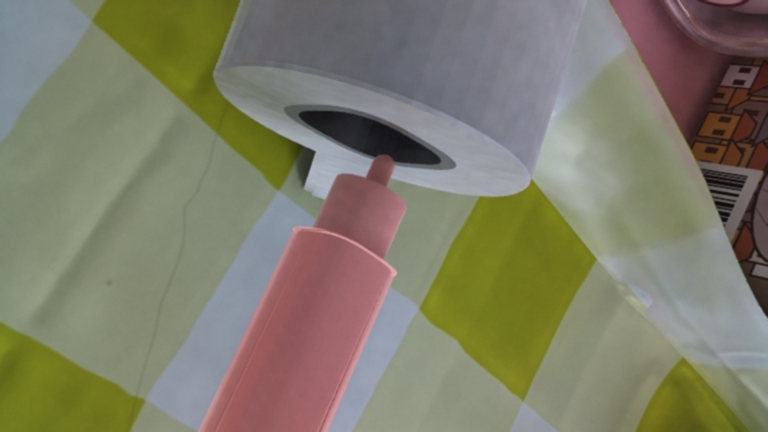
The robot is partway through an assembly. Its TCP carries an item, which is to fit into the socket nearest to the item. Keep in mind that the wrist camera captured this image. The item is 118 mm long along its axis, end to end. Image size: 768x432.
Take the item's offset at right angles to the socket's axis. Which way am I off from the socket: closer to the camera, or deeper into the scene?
Deeper into the scene.

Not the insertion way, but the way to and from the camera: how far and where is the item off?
1.9 mm too far from the camera

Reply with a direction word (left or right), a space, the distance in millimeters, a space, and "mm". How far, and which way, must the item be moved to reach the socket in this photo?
left 3.4 mm

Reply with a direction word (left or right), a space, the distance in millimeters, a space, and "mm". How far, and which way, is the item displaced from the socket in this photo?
right 3.4 mm

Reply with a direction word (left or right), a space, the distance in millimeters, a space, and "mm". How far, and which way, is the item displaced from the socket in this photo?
right 3.4 mm

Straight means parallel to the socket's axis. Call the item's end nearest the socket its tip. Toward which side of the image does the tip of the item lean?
Right

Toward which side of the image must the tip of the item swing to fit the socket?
Left

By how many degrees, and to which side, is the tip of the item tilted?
5° to the right

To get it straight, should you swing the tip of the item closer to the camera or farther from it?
closer
